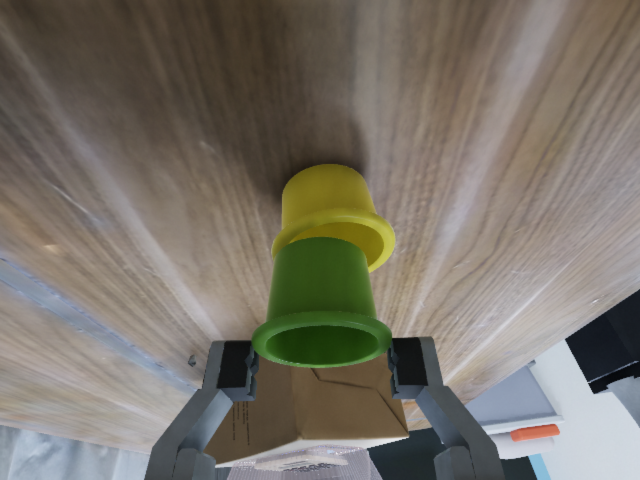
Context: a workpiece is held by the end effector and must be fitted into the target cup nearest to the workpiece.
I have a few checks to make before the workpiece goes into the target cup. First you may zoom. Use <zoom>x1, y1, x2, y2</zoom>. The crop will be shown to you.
<zoom>210, 110, 470, 370</zoom>
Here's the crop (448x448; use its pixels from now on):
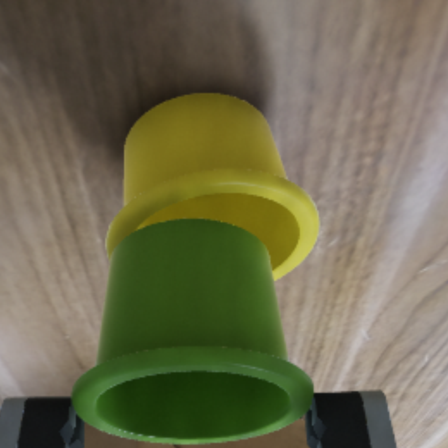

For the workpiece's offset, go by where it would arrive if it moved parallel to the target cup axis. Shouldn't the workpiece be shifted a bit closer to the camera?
No

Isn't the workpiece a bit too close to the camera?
Yes

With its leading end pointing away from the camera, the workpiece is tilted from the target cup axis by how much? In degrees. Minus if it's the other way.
+0.6

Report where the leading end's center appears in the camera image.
(189, 264)

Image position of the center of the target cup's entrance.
(214, 249)

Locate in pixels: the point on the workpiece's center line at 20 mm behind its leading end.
(191, 338)

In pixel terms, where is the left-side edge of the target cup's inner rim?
(128, 261)

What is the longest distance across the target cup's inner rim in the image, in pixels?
174

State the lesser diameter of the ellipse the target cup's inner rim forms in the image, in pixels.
95

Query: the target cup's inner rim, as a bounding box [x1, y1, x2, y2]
[129, 195, 300, 292]

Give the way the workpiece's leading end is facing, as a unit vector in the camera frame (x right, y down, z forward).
[-0.02, -0.81, 0.59]

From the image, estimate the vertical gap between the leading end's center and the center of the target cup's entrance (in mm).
6

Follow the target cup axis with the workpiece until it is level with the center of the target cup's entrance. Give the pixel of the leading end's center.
(187, 245)

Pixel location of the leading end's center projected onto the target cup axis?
(217, 267)
